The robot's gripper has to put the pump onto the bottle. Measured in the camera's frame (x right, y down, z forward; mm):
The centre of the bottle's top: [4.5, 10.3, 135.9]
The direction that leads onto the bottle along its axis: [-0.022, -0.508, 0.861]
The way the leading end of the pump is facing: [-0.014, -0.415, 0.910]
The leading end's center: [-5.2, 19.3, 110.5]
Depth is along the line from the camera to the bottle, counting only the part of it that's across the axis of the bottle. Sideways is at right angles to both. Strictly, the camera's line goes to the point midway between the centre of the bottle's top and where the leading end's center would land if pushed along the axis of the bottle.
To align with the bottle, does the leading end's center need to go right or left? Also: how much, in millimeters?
Right, 10 mm
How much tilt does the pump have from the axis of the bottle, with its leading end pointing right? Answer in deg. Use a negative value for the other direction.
0
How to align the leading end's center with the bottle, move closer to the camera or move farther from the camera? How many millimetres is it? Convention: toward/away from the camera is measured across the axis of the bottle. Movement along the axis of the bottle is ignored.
Farther, 5 mm
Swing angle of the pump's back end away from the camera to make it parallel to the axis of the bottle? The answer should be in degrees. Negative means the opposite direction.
6
